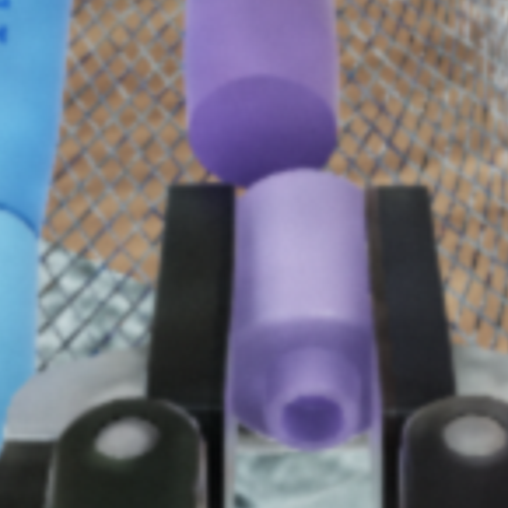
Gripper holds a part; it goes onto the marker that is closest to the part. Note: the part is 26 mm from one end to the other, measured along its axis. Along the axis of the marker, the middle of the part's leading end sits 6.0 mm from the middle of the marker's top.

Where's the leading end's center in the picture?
(304, 224)
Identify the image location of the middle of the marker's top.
(262, 134)
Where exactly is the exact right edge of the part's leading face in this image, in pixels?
(382, 224)
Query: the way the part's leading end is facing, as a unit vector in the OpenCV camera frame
[-0.02, -0.51, 0.86]
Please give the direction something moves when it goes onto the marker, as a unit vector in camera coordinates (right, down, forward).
[0.00, -0.50, 0.87]
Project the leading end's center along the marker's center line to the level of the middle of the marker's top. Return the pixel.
(304, 185)
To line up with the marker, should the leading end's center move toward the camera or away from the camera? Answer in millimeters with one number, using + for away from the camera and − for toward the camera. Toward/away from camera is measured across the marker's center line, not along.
-6.9
